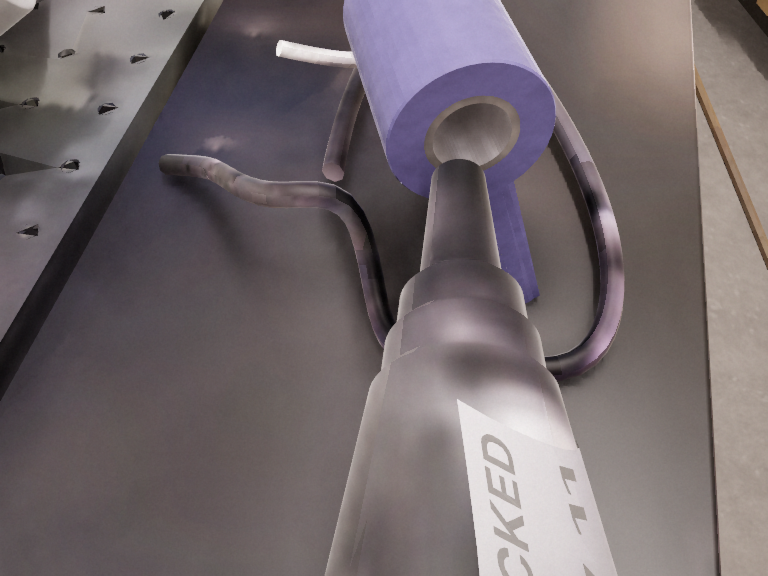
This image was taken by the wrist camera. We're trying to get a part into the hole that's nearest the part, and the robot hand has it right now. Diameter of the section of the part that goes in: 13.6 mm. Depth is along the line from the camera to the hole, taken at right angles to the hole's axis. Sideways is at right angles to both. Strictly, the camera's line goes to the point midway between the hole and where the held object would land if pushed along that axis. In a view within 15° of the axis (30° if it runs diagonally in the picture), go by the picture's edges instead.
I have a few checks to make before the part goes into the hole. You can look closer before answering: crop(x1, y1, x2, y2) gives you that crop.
crop(280, 50, 650, 420)
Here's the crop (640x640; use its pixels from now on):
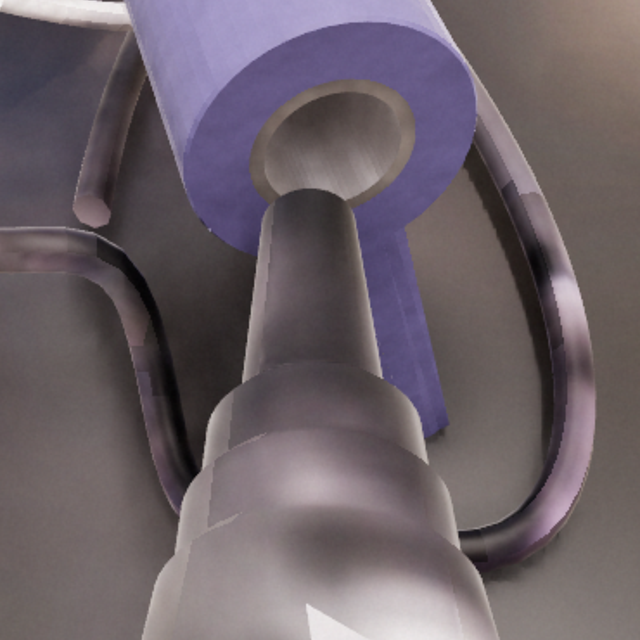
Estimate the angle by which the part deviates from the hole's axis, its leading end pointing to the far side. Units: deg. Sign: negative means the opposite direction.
6
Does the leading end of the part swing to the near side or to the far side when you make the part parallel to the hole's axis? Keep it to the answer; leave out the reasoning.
Near side
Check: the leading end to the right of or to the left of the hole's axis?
Left
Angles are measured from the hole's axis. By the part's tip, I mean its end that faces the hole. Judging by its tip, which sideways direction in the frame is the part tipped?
Right
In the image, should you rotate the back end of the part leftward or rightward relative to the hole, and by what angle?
Rightward, 13°
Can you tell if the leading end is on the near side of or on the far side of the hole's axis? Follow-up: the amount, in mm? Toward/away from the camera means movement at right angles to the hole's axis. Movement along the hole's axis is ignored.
Far side, 0.1 mm
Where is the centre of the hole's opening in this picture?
[332, 150]
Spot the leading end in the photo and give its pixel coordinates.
[308, 223]
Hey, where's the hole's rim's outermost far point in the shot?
[351, 197]
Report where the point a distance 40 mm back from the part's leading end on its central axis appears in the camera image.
[315, 529]
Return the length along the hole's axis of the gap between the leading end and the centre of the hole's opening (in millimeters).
8.7 mm
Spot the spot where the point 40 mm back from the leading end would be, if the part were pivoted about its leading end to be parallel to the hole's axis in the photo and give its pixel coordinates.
[428, 522]
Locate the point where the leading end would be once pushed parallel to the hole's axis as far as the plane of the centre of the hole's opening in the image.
[287, 171]
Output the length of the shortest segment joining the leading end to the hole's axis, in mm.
5.5 mm
